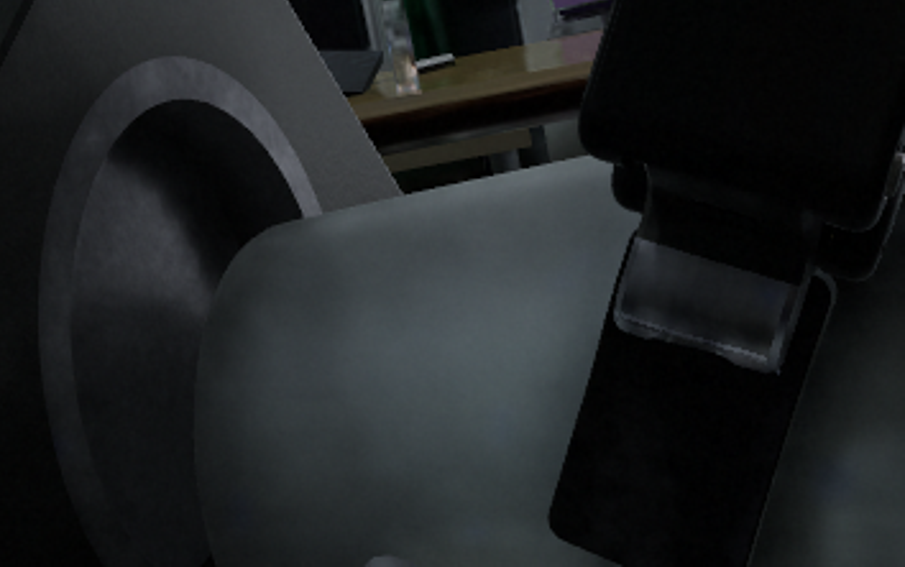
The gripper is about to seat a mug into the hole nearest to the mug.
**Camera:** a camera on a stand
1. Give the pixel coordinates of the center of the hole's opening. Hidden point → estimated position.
(221, 341)
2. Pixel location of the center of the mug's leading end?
(306, 447)
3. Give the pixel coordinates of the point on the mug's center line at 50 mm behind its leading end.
(617, 428)
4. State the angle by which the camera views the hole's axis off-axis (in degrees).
58.6°
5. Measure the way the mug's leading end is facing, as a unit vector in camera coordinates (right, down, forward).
[-0.87, 0.15, 0.47]
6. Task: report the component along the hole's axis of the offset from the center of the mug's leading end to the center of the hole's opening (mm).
3 mm
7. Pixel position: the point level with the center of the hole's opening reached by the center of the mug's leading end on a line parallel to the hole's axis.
(287, 448)
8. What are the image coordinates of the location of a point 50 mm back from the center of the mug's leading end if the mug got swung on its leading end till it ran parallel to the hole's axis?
(616, 435)
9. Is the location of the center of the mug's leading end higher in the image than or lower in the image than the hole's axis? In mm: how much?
Lower, 17 mm
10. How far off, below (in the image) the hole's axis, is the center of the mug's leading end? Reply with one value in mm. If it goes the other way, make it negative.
17
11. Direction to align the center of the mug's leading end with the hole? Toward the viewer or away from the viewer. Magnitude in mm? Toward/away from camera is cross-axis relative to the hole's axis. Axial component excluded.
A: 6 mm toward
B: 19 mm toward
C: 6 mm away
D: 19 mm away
B
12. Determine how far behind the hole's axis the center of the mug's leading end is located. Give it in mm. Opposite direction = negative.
19
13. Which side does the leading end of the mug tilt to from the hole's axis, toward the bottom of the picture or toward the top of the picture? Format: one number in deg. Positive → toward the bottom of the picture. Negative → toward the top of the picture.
1.0
